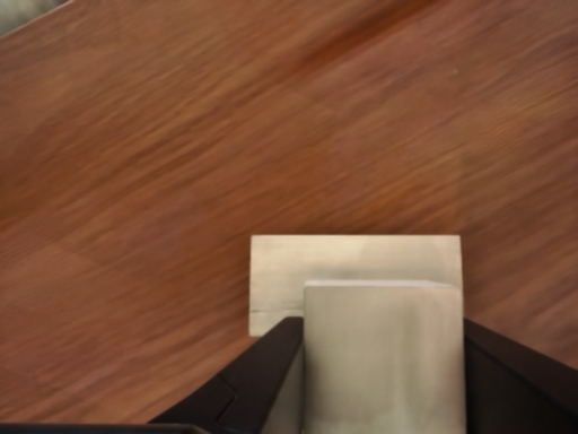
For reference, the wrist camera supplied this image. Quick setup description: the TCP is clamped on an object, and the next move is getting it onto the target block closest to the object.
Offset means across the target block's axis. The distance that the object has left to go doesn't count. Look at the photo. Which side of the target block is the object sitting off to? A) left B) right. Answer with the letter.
B
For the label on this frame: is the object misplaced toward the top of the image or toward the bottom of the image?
Bottom
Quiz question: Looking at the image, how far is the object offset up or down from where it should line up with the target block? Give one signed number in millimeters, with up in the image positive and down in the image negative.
-14.1 mm
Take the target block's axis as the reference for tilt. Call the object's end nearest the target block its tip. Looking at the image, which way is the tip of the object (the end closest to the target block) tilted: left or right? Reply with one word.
left
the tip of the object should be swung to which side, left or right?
right
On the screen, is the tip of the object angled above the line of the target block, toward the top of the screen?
Yes
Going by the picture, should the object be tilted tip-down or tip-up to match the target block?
tip-down
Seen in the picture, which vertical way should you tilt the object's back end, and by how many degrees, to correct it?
Up, 5°
